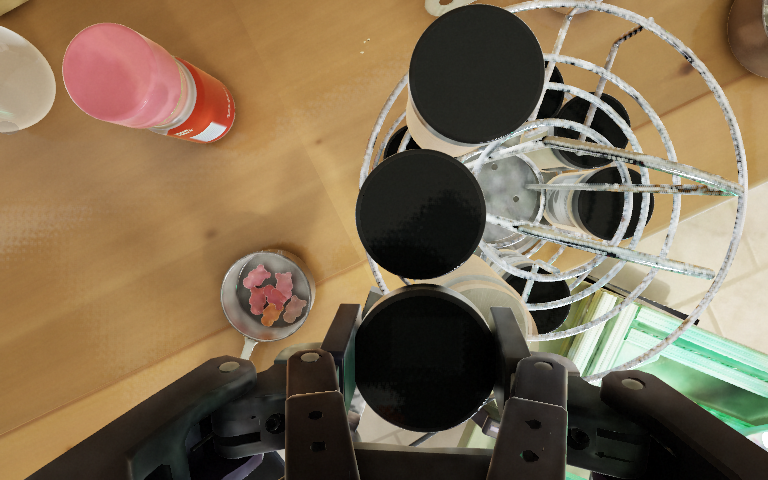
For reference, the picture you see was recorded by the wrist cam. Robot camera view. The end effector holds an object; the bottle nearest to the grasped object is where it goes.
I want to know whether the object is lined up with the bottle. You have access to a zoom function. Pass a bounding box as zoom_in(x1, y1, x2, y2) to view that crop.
zoom_in(250, 180, 550, 480)
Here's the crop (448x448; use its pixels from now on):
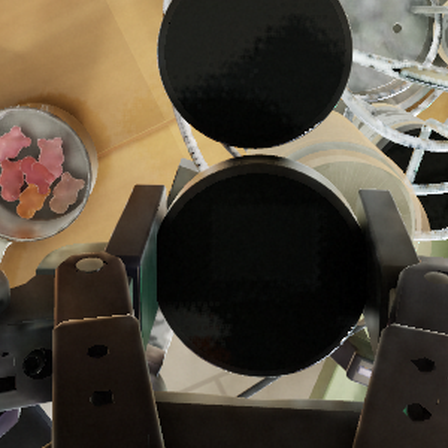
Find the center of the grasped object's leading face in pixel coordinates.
(260, 254)
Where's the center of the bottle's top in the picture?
(337, 228)
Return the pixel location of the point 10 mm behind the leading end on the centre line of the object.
(259, 269)
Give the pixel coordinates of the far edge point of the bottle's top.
(360, 296)
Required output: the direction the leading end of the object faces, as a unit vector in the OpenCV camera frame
[0.10, -0.07, 0.99]
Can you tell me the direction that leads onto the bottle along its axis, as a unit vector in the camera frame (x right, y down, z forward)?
[0.03, -0.11, 0.99]
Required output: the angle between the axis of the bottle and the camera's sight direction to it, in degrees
19 degrees
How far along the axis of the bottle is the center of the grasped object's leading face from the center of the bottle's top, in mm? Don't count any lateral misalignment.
23.3 mm
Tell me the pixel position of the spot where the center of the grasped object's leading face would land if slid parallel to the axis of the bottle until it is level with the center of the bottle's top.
(255, 224)
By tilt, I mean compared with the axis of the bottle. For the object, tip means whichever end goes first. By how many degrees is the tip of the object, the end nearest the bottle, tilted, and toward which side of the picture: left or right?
3° to the right
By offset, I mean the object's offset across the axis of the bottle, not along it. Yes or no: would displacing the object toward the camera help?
No
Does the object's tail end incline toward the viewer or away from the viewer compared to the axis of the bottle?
toward
